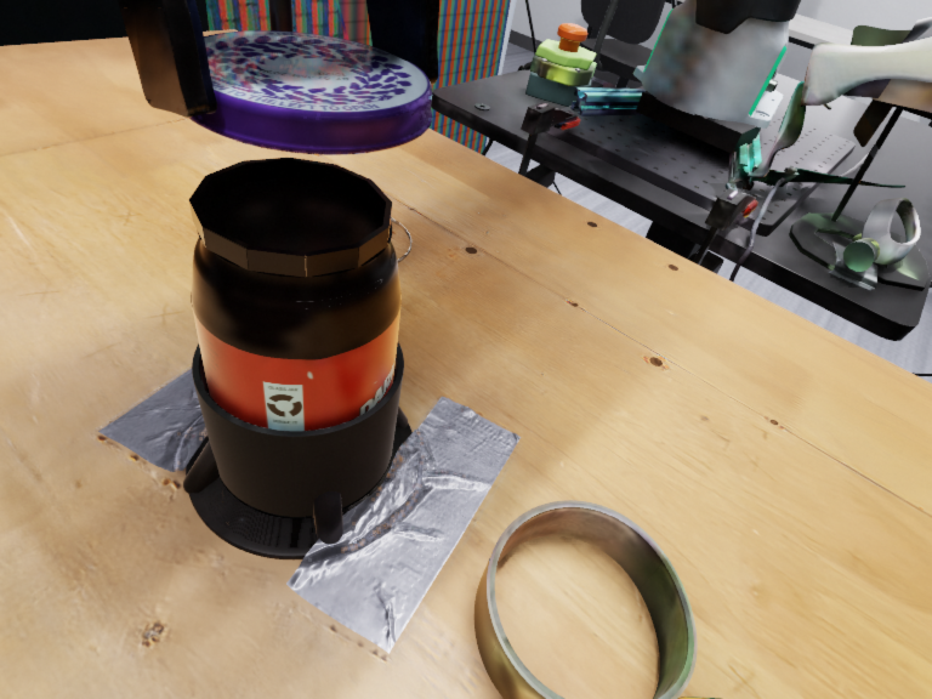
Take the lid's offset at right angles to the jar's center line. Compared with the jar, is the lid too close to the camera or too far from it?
Too close

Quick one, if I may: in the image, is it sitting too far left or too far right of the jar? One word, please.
right

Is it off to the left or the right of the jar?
right

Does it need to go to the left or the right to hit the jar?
left
